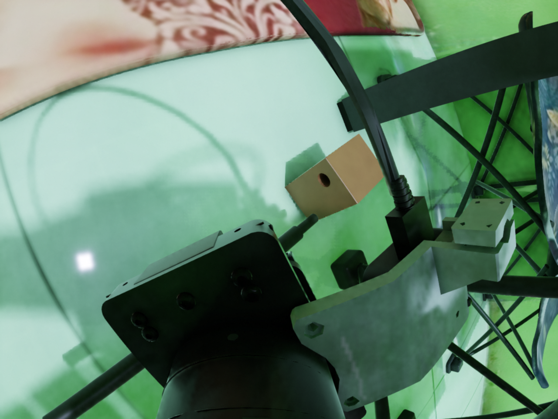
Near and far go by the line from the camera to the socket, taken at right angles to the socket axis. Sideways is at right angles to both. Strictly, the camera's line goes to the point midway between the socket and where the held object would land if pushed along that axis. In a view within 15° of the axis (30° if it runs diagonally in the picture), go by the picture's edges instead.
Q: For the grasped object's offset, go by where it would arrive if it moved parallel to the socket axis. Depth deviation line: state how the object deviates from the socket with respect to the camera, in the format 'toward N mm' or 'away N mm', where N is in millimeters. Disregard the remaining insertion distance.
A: away 10.6 mm

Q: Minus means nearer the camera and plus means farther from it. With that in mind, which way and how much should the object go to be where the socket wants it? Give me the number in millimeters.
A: -10.6 mm

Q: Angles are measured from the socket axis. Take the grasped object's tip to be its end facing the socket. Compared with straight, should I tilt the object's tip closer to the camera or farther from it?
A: Closer to the camera.

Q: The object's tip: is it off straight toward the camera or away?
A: Away, by 6.3°.

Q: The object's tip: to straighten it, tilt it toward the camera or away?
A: Toward, by 6.3°.

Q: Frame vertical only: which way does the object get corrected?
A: Toward the top

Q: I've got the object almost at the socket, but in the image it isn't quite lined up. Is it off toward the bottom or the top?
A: bottom
